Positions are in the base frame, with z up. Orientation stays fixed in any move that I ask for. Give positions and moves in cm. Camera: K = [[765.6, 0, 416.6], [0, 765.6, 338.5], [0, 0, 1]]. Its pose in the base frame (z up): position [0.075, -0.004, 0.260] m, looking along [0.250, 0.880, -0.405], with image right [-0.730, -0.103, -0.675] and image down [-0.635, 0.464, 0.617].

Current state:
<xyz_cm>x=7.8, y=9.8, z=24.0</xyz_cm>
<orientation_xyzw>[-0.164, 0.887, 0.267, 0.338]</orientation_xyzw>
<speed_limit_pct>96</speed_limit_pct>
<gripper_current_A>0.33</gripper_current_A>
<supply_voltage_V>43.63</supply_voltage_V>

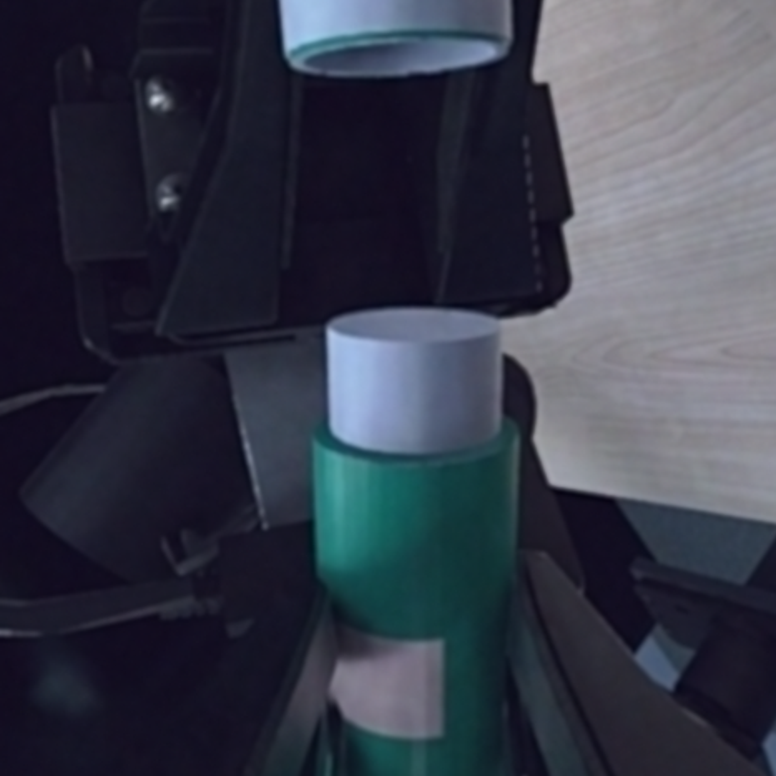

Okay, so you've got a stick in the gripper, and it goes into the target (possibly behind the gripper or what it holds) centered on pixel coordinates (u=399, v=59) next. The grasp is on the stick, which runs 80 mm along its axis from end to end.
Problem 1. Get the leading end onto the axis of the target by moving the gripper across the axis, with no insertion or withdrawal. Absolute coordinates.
x=7.9, y=10.1, z=23.8
